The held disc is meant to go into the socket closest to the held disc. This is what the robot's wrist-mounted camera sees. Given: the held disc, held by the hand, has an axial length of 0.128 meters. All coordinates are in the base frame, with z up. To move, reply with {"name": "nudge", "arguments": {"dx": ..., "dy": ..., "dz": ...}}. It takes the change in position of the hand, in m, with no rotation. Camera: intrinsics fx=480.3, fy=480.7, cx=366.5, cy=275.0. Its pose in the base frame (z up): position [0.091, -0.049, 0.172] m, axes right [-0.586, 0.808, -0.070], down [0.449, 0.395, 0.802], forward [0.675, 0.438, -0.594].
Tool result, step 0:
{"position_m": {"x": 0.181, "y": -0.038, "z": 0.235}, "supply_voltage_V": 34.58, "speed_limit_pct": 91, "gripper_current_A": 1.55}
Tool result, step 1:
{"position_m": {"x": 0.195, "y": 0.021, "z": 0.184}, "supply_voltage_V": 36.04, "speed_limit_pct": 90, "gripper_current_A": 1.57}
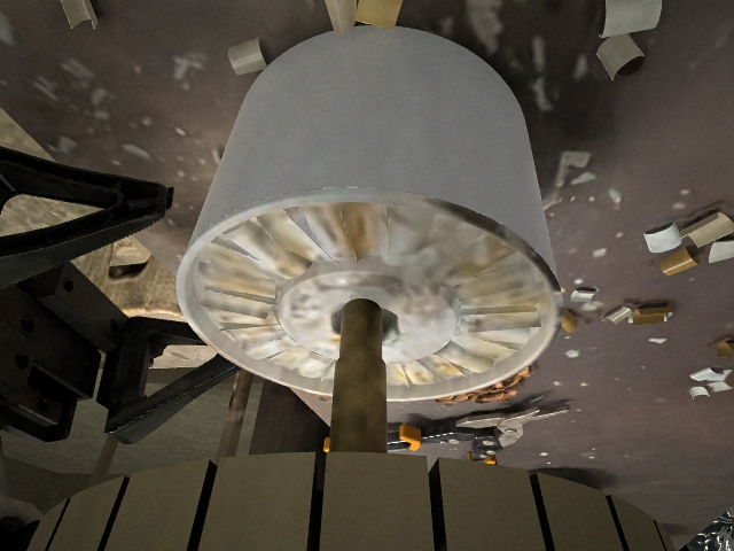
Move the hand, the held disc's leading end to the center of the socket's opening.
{"name": "nudge", "arguments": {"dx": 0.011, "dy": 0.009, "dz": -0.003}}
